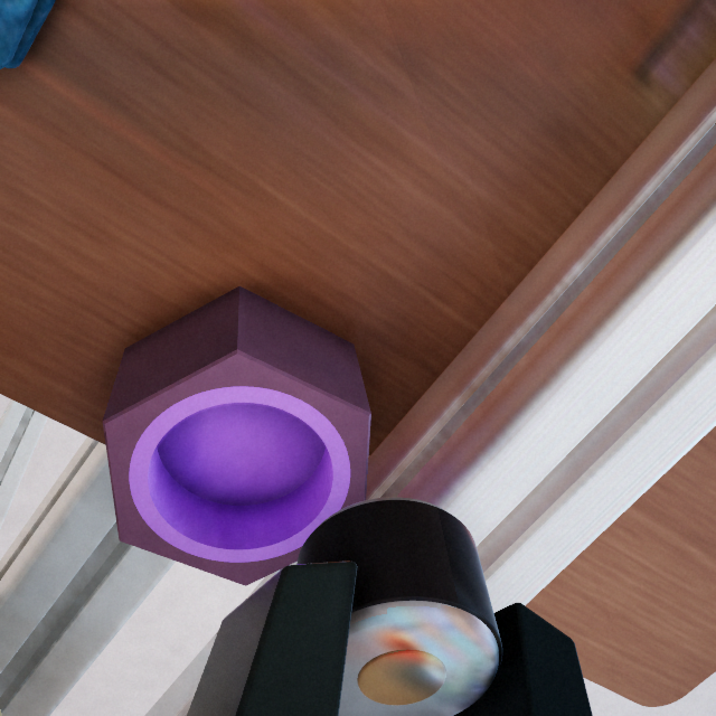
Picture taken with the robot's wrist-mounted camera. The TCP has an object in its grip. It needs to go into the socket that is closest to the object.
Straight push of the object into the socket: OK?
No. Tilt the object's back end 3° to the right and 4° nearer to the camera, pivoting on its leading end. Move the object 26.3 mm to the left. Then push it straight in.
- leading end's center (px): (386,555)
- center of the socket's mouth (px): (242,480)
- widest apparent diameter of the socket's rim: 185 px
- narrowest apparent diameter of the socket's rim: 146 px
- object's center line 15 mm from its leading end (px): (395,625)
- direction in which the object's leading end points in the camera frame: [-0.07, -0.55, 0.83]
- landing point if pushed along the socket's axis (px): (367,467)
